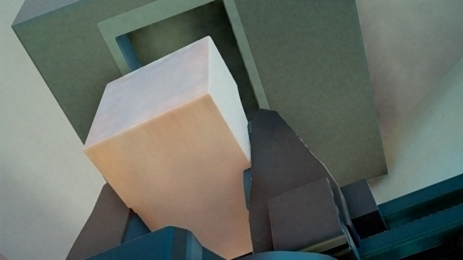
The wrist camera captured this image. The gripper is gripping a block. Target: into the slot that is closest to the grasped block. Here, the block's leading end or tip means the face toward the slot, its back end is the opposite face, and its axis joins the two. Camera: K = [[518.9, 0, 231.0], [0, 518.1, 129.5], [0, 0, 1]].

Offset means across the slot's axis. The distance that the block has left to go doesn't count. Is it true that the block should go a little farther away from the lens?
No
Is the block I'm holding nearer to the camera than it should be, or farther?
It's farther than it should be.
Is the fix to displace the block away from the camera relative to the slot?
No
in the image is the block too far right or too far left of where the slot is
too far left
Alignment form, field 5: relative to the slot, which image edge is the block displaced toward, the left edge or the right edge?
Left edge
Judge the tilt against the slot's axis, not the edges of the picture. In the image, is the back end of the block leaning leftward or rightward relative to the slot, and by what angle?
Leftward, 6°
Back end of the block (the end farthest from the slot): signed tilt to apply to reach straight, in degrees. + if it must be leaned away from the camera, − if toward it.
2°
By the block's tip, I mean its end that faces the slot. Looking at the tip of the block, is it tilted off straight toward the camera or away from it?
Away
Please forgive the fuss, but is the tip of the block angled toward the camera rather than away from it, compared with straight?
No
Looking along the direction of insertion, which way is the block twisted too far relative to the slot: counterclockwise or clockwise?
counterclockwise
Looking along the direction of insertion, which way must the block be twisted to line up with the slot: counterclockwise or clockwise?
clockwise
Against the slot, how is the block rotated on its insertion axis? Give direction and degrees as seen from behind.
Anticlockwise 8°
